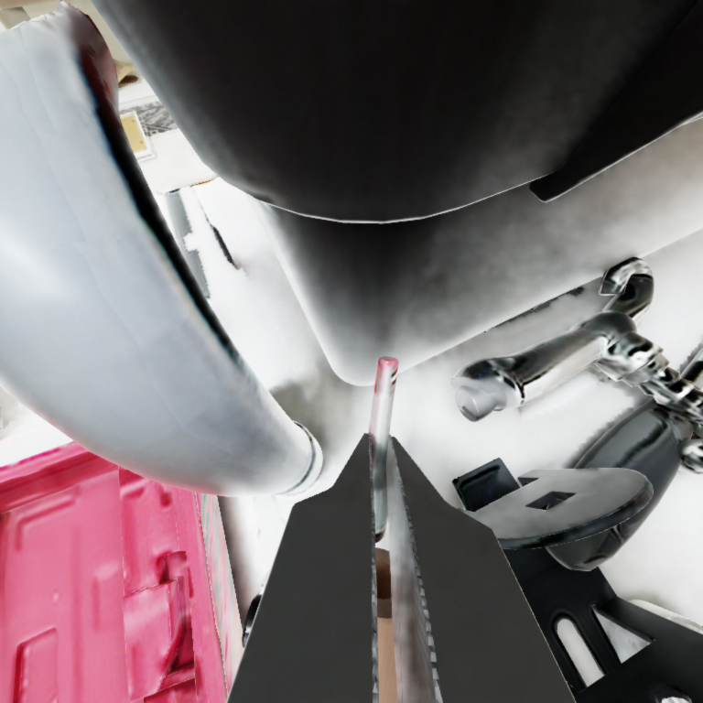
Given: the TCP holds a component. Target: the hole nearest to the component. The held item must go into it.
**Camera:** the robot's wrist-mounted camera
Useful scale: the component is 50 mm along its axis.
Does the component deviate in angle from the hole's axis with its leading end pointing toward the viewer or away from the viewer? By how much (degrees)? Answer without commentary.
away, 4°

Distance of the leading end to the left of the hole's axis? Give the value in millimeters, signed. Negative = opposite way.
4.2

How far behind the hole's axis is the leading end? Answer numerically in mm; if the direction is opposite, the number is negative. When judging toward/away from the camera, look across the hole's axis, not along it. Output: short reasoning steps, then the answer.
Leading end at (368, 531), hole at (378, 577)
Gap along the axis ≈ 3.7 mm
Pushed straight in, it lands at (366, 544)
Its miss has a component of 29.1 px away from the viewer
Scale that way ≈ 2.98 px/mm
Offset = 29.1 / 2.98 = 9.8 mm
Answer: 9.8

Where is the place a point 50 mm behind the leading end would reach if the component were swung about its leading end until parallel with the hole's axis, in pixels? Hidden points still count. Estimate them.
(392, 357)

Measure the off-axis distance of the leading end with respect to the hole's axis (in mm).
10.6 mm
